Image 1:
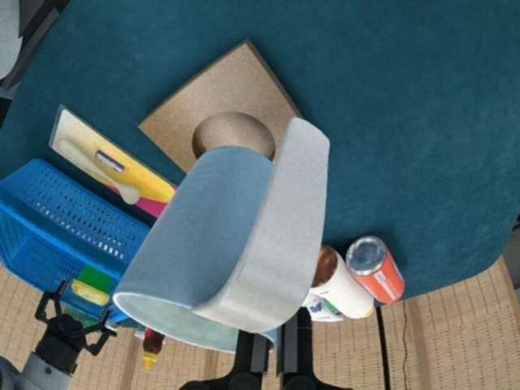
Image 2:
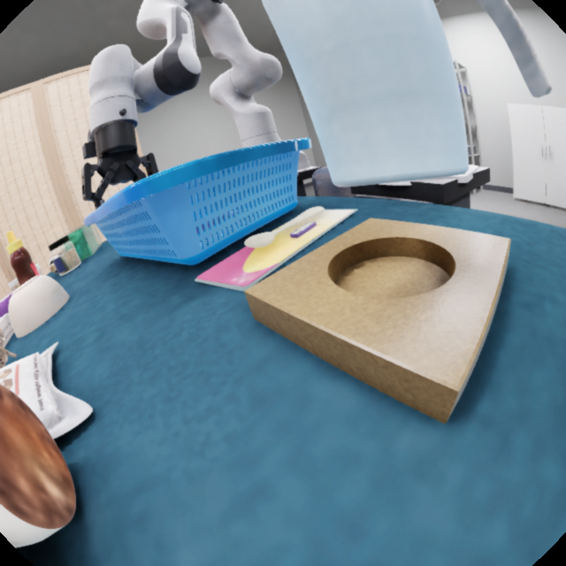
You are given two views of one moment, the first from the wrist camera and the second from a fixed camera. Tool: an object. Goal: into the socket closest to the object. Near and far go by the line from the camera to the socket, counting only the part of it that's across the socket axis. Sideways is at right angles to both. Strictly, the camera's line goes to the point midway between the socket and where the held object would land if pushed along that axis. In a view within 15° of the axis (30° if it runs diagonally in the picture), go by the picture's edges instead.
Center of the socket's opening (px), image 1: (232, 148)
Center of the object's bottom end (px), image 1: (237, 182)
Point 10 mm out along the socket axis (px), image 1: (231, 156)
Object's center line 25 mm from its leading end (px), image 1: (229, 209)
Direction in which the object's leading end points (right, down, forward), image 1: [0.16, -0.70, 0.70]
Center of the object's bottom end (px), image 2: (401, 177)
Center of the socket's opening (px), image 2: (391, 261)
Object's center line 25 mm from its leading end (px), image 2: (390, 123)
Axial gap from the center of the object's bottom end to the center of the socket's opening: 45.4 mm
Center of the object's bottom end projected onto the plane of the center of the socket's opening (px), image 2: (407, 266)
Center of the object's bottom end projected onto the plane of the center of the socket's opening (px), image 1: (244, 144)

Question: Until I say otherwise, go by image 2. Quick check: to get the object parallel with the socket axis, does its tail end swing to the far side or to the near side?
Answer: Near side

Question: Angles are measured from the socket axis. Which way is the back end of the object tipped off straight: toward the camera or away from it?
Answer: The back end is tipped away from the camera.

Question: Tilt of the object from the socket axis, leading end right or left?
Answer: Right

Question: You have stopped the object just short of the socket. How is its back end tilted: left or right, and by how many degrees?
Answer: Left, 2°

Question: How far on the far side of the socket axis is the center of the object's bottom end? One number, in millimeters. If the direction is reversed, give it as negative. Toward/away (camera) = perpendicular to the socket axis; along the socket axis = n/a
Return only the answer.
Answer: -6.6

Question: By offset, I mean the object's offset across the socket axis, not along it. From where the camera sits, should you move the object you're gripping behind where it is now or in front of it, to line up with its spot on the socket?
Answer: Behind

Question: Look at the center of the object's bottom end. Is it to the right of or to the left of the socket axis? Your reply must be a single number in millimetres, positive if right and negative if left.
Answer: 8.7
